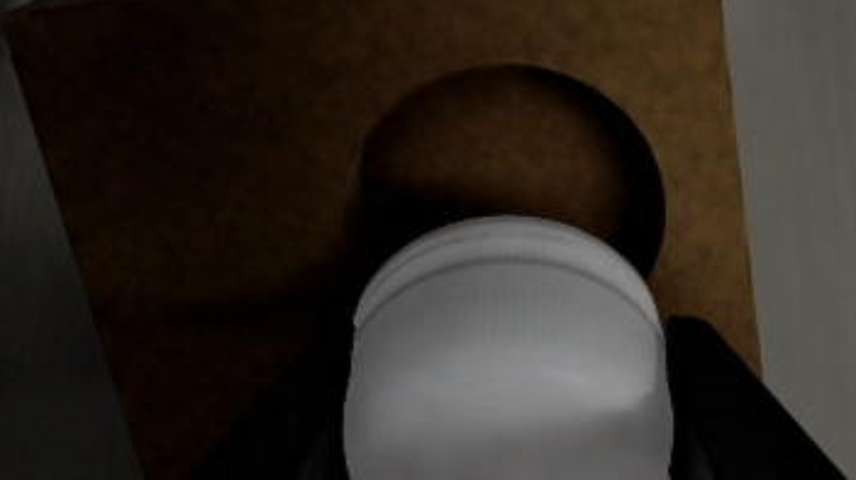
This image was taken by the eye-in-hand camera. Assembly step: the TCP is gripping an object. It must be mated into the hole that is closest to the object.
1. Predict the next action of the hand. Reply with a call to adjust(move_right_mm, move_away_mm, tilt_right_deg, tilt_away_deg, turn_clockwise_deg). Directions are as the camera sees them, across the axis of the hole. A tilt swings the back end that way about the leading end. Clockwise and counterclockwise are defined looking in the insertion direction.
adjust(-0.3, -10.1, 0, -9, 0)
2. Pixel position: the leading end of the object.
(506, 342)
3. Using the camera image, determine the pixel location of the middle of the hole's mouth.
(505, 218)
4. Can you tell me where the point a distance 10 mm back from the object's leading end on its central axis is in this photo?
(506, 414)
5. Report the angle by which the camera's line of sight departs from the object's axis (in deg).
42
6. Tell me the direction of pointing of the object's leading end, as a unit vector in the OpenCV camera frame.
[-0.03, -0.41, 0.91]
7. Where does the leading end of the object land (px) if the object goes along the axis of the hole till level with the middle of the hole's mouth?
(507, 298)
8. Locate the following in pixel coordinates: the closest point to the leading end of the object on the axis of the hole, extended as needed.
(504, 255)
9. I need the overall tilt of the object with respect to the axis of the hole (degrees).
9
